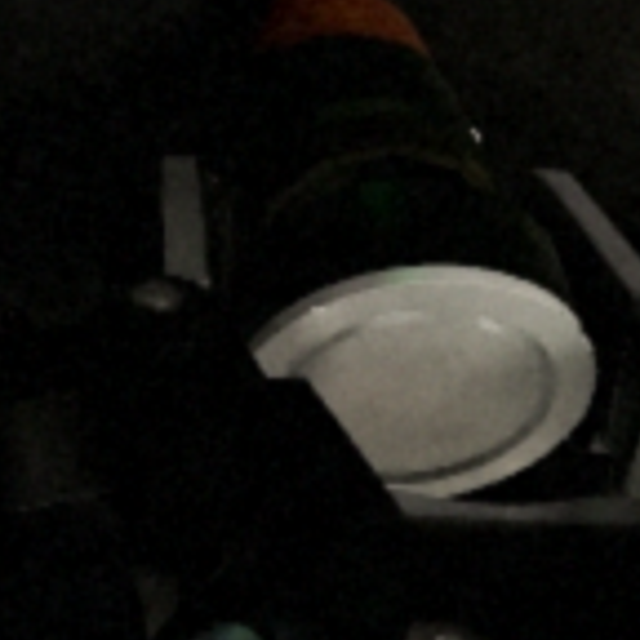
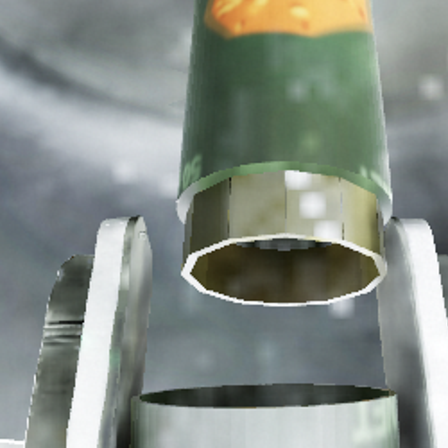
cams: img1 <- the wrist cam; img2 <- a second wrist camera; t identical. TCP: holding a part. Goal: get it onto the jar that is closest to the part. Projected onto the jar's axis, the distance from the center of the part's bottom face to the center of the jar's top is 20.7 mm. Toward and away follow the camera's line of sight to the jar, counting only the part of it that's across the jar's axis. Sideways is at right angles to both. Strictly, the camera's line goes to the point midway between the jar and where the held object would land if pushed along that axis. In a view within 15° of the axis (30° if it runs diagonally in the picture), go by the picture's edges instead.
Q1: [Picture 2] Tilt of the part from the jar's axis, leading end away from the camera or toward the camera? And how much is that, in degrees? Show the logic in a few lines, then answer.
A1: If it were straight, the part would be seen about 79° from end-on
It's seen about 95° from end-on
Its rear end leans 95 - 79 = 16° away from the camera, so its leading end points toward the camera
Answer: toward, 16°
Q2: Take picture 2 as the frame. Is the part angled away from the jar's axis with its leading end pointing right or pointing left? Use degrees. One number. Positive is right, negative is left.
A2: -2
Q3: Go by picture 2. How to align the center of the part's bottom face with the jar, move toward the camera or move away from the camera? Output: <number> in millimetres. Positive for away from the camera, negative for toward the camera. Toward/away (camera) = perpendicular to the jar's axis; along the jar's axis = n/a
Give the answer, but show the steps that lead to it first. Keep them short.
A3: Picture 2: leading end at (264, 393), jar at (284, 275)
Picture 1: leading end at (388, 305), jar at (381, 266)
Let g be the gap along the axis, d the offset away from picture 2's camera, and s the offset to the right in picture 2
s ≈ -3.2 mm
In picture 2 it looks 17.5 mm out along the axis: 0.94 g + 0.33 d = 17.5
In picture 1 it looks 4.7 mm out along the axis: 0.51 g + 0.8 d + 0.32 s = 4.7
Solving: g = 20.7 mm, d = -6.1 mm
Answer: 6.1
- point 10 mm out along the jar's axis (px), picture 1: (393, 304)
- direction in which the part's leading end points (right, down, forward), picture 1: [-0.01, -0.69, 0.73]
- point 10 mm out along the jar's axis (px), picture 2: (284, 333)
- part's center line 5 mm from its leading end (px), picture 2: (264, 430)
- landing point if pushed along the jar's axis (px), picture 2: (266, 262)
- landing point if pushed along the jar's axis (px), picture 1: (362, 225)
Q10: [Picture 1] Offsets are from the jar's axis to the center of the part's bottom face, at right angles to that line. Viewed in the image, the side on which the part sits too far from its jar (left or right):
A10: Left
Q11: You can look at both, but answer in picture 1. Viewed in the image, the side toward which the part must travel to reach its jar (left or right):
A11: Right
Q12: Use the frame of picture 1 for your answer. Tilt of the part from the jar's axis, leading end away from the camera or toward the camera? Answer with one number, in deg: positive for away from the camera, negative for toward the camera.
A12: -15
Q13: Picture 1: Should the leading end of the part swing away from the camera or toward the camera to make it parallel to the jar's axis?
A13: away
